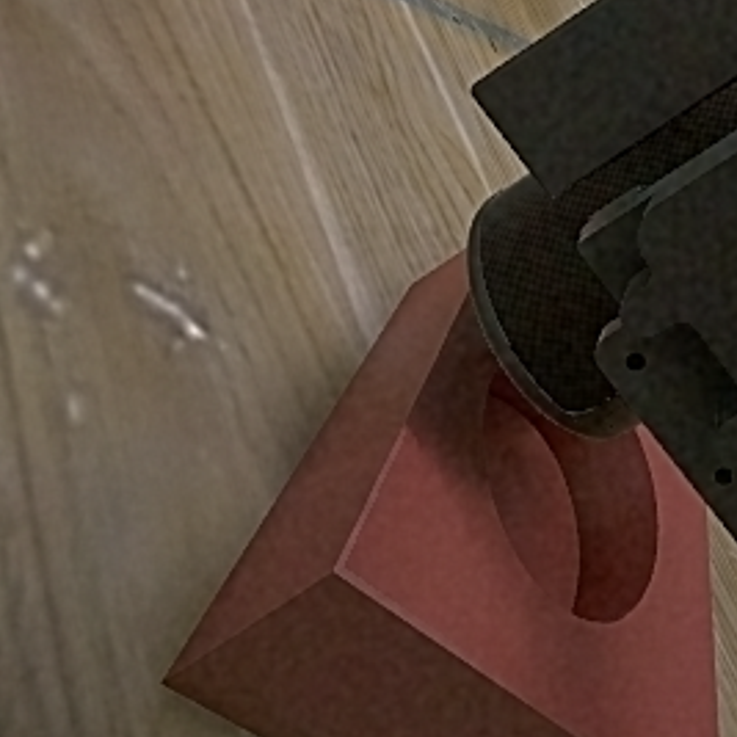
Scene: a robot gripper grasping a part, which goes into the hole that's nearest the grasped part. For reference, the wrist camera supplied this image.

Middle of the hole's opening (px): [580, 464]
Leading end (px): [557, 310]
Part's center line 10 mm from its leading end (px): [584, 293]
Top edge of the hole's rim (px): [521, 344]
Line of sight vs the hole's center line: 58°
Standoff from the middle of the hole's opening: 27.5 mm
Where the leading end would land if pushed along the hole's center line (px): [485, 358]
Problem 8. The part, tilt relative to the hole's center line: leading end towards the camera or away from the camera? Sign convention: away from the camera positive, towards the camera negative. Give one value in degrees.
-1
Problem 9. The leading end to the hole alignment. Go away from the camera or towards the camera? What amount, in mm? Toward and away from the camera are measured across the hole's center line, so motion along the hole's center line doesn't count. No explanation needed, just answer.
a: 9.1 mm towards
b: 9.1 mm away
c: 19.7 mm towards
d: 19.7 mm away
d
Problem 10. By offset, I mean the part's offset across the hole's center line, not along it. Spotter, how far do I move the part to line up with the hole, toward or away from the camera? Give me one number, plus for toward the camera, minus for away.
-19.7 mm
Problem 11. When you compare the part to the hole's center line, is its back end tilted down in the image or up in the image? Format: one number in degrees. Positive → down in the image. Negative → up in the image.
1
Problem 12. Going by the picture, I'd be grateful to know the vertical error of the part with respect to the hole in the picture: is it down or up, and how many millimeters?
Up, 43.0 mm
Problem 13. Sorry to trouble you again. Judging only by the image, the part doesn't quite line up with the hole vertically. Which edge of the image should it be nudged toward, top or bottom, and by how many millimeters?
Bottom, 43.0 mm
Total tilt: 1°
